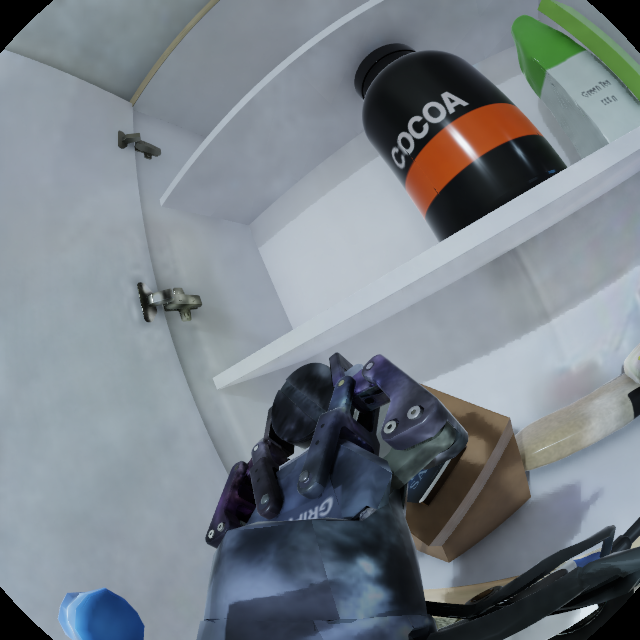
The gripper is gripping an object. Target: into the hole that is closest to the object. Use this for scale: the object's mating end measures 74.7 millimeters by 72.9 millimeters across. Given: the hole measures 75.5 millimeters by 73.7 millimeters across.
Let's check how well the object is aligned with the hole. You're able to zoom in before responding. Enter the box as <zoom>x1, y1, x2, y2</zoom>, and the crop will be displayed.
<zoom>240, 280, 550, 590</zoom>
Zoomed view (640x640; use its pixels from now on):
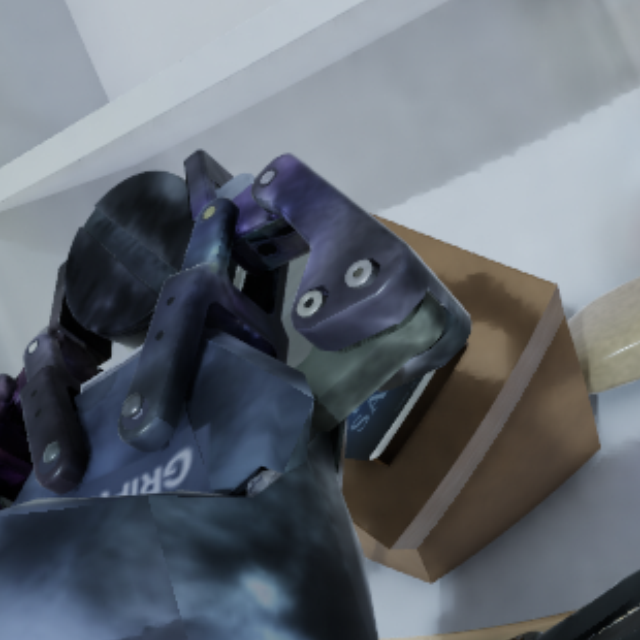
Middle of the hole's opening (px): (372, 371)
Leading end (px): (361, 366)
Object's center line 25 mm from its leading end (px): (340, 356)
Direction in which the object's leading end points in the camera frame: [0.65, 0.56, 0.52]
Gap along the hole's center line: 6 mm
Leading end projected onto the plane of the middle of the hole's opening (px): (365, 369)
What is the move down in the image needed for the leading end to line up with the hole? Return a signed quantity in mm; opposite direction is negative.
+2
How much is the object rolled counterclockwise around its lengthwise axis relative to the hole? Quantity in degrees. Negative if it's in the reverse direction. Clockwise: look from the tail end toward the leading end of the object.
-1
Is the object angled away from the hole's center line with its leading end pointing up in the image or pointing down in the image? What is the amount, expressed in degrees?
Up, 3°
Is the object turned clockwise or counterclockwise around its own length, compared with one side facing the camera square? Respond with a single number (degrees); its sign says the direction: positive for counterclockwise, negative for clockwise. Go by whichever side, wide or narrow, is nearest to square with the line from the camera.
-5
